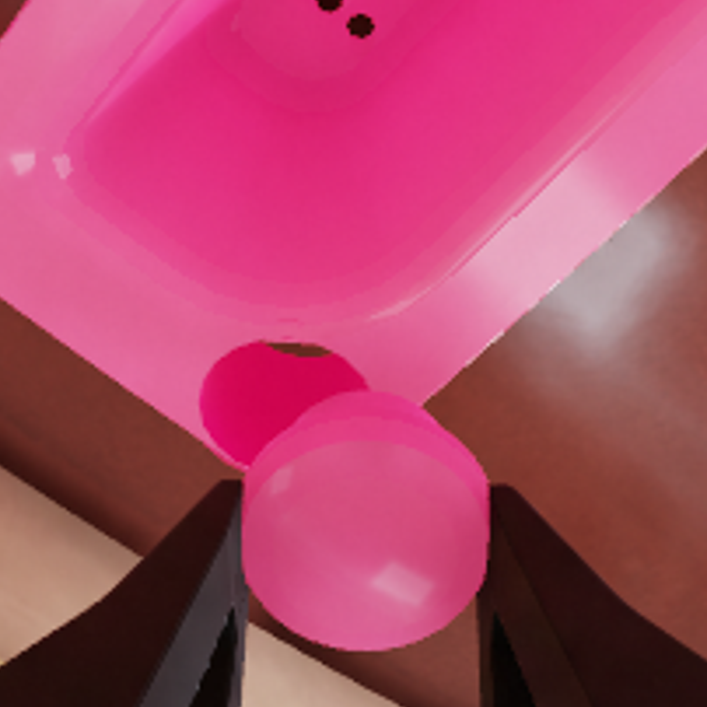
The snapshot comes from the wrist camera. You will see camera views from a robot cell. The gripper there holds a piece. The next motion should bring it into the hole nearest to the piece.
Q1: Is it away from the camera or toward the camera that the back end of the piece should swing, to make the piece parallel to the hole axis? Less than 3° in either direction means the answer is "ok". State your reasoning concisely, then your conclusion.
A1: Leading end at [366, 470]
20 mm back along its center line: [364, 551]
If it were straight, that would be at [360, 584]
The difference has a component of 28.9 px toward the camera
At about 6.36 px/mm, that's 28.9 / 6.36 = 4.5 mm
Its back end leans asin(4.5 / 20) = 13° that way, so its leading end points away from the camera
Answer: Away
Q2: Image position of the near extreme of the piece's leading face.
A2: [375, 390]
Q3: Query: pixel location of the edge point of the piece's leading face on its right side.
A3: [452, 478]
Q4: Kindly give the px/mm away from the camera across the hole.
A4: 5.9
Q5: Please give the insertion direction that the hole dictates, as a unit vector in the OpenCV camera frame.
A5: [0.05, -0.48, 0.88]
